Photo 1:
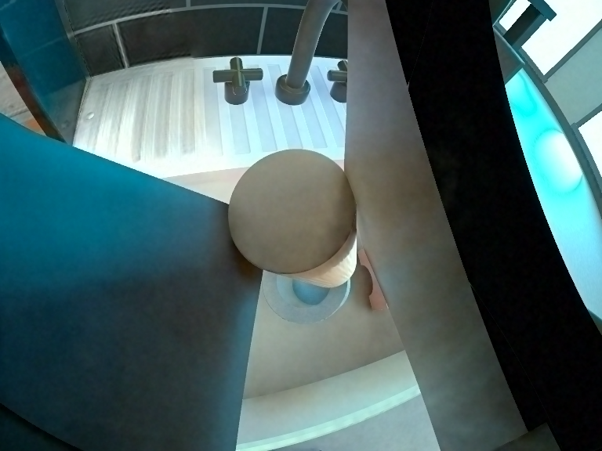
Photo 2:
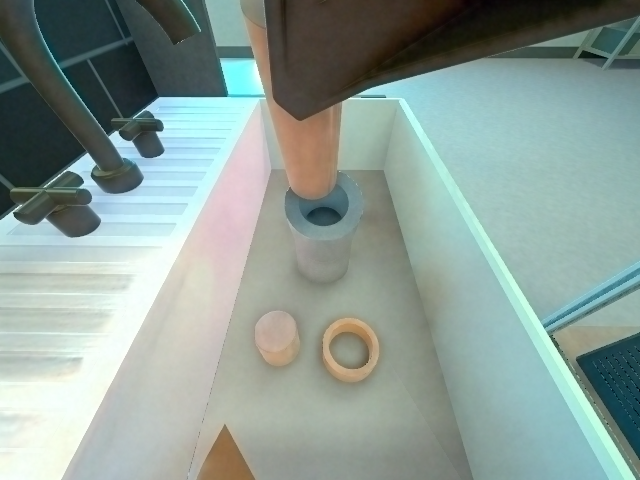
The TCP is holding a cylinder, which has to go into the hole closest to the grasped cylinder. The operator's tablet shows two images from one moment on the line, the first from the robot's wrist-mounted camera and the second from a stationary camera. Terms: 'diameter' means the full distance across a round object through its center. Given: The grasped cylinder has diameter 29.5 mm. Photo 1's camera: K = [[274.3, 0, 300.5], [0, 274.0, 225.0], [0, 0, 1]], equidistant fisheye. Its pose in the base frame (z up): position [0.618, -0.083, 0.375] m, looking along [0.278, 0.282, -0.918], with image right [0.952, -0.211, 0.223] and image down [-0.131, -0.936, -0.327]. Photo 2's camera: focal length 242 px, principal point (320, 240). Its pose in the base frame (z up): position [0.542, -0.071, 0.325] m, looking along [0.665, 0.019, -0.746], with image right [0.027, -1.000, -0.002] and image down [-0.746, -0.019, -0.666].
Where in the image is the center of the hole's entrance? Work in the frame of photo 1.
(303, 280)
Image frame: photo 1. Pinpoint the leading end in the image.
(328, 260)
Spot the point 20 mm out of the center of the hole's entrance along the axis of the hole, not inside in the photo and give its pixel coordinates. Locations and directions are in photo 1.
(295, 278)
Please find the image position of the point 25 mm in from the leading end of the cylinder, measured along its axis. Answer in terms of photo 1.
(323, 252)
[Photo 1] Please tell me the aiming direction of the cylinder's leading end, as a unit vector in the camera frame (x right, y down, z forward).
[0.20, 0.25, 0.95]
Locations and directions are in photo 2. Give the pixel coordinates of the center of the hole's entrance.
(323, 202)
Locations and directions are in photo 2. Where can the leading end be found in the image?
(312, 178)
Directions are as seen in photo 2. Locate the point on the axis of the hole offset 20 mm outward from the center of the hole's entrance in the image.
(323, 185)
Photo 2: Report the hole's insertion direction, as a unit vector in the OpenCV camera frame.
[0.01, 0.30, 0.96]
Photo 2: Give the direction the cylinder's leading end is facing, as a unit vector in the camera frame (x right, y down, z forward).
[0.02, 0.29, 0.96]
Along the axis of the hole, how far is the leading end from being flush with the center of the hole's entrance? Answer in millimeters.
1 mm
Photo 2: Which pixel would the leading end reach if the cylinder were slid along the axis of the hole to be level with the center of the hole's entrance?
(312, 179)
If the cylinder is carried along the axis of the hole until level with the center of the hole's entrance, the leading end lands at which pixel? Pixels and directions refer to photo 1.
(329, 260)
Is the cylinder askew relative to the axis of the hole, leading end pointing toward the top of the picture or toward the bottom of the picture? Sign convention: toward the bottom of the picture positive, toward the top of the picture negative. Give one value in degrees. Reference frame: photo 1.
1
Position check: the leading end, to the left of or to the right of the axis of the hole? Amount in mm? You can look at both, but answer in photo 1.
Right, 14 mm
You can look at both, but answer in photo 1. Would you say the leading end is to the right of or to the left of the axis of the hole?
Right
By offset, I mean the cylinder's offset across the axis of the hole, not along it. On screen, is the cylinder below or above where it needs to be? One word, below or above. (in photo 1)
above
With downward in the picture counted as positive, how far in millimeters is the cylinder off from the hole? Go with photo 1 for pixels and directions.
-10 mm
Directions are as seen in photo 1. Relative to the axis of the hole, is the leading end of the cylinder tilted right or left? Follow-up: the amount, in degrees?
0°
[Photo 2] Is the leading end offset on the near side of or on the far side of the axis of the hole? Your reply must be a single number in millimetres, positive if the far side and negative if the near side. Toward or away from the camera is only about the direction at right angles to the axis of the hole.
16
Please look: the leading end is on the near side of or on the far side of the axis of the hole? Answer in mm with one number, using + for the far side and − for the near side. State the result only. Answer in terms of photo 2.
16
